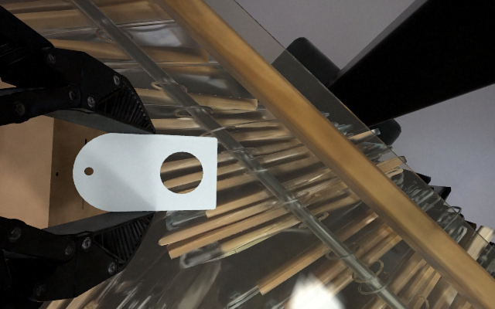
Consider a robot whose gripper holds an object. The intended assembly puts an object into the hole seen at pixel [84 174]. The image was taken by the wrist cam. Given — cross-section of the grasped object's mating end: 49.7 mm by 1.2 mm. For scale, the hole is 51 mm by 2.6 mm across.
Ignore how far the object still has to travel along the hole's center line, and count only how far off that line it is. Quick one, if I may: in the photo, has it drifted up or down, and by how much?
Up, 1.9 mm
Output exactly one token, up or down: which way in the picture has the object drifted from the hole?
up
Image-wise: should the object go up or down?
Down
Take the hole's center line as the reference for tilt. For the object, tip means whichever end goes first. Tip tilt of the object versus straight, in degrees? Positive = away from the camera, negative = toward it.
-13°
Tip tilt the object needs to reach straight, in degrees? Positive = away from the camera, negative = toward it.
+13°
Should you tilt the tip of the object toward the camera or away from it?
away
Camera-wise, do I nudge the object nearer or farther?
farther
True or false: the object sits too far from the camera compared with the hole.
False
